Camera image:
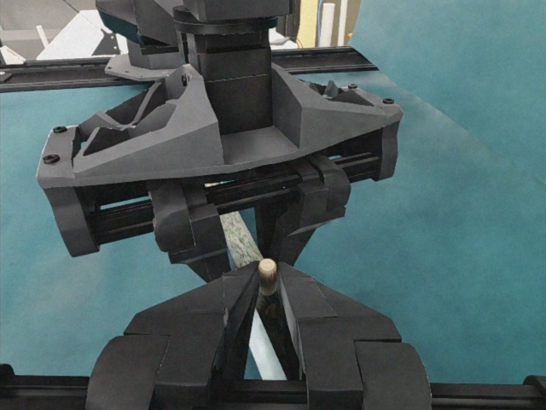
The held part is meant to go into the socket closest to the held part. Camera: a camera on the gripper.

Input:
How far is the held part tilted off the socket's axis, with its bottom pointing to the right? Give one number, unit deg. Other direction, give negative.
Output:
0
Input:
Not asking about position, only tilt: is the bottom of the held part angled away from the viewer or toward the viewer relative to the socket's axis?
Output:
Away
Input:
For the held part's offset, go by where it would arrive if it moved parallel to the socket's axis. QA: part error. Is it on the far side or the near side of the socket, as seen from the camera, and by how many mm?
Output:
Far side, 10 mm
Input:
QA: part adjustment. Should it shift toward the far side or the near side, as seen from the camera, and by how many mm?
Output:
Near side, 10 mm
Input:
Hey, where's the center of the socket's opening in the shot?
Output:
(274, 310)
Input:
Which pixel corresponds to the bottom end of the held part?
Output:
(267, 290)
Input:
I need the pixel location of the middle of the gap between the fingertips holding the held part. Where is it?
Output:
(268, 264)
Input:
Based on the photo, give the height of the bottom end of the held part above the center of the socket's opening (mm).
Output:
3 mm
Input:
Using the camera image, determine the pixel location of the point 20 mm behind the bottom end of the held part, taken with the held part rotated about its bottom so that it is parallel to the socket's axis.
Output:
(267, 261)
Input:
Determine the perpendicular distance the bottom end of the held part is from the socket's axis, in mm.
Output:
10 mm
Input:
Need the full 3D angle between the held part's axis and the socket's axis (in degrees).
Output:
14°
